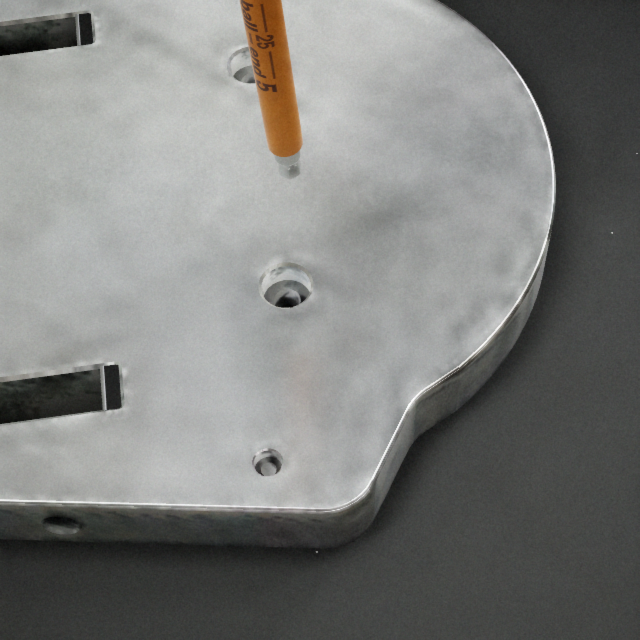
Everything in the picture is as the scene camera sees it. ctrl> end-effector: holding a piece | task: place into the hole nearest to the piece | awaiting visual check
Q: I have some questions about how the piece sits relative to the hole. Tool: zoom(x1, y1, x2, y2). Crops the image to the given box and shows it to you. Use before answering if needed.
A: zoom(180, 40, 500, 360)
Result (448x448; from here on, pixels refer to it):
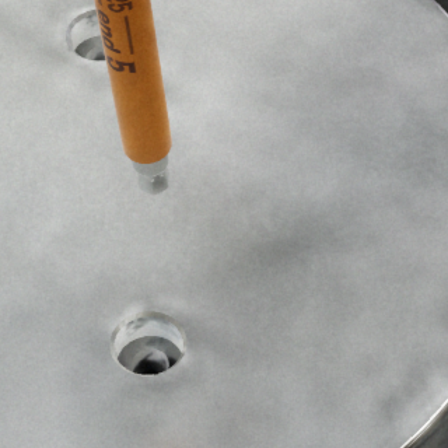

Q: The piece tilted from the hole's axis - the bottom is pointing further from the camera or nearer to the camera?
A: Further

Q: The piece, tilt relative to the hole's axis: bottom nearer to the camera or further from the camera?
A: Further

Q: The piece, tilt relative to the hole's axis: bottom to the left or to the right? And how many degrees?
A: 3° right

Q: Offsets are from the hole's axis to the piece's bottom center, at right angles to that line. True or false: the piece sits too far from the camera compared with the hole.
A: True
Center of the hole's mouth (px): (148, 343)
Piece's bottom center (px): (154, 184)
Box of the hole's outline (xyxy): [113, 314, 183, 373]
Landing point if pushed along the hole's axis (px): (163, 296)
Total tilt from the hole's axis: 5°
